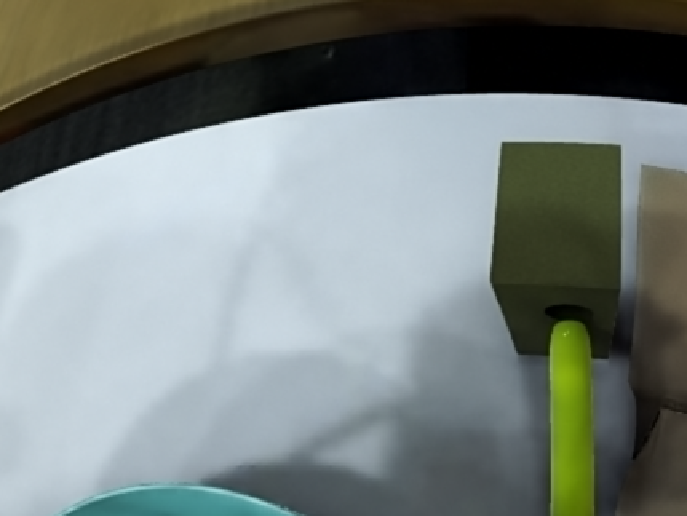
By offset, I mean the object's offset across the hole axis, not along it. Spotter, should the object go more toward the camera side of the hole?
Yes
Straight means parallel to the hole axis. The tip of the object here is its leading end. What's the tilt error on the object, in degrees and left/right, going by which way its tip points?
4.8° left
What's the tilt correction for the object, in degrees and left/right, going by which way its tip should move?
4.8° right
